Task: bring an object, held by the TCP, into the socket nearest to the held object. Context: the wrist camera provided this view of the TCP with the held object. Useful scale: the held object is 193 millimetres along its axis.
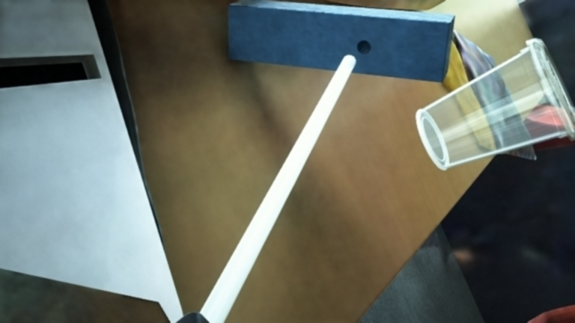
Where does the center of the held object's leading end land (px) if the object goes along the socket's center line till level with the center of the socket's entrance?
(364, 48)

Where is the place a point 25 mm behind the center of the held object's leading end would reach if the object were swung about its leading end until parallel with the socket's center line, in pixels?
(334, 75)

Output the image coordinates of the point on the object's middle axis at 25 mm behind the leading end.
(337, 84)

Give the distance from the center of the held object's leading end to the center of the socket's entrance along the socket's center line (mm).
28.2

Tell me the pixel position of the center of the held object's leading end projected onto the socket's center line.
(349, 60)

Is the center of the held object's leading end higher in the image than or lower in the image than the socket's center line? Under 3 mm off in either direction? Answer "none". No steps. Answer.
none

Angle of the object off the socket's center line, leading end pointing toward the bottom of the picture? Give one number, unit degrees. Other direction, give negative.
-8.6

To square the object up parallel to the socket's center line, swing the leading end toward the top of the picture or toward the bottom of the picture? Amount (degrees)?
8.6 degrees down

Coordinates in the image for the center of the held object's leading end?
(349, 61)

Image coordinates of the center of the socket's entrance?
(363, 47)

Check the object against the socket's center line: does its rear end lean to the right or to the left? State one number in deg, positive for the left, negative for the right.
-3.1

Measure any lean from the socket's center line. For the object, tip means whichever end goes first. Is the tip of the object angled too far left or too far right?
Too far left

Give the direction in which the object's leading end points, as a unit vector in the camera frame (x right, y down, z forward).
[0.28, -0.51, 0.81]

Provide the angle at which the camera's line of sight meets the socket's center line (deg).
17.3
